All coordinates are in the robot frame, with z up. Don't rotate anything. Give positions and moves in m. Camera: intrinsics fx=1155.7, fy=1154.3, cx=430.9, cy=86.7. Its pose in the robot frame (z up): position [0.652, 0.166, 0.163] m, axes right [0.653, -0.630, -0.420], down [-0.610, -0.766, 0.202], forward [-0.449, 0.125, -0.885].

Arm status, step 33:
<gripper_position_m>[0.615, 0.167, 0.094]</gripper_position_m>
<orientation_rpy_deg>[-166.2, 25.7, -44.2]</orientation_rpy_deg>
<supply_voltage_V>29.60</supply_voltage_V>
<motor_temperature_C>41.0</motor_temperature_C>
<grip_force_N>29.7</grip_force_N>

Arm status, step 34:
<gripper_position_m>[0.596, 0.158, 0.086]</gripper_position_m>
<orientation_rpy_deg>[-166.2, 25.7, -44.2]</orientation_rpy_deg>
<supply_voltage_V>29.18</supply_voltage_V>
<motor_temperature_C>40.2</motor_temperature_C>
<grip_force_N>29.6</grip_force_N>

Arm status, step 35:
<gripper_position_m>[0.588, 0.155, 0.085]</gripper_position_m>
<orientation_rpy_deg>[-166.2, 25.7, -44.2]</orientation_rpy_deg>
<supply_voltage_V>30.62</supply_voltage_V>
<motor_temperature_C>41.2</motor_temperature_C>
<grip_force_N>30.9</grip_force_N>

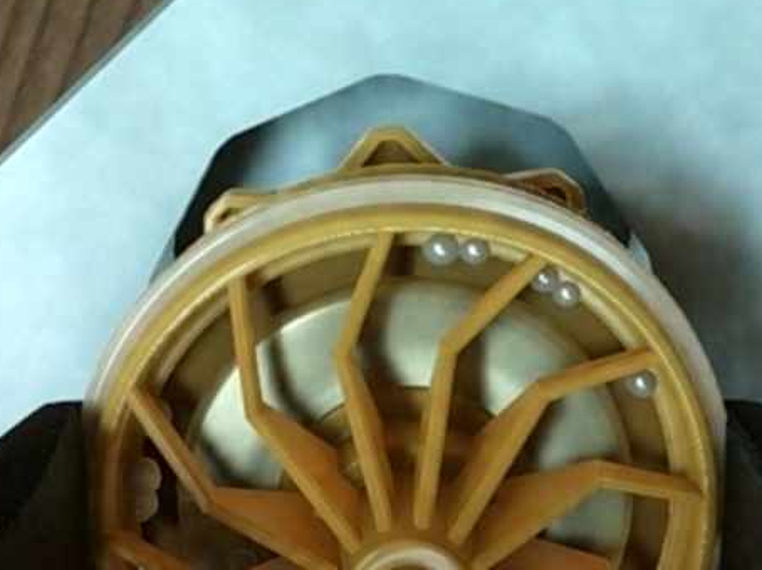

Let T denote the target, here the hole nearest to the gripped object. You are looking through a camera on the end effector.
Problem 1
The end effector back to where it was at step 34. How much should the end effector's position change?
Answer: [0.008, 0.003, 0.001]
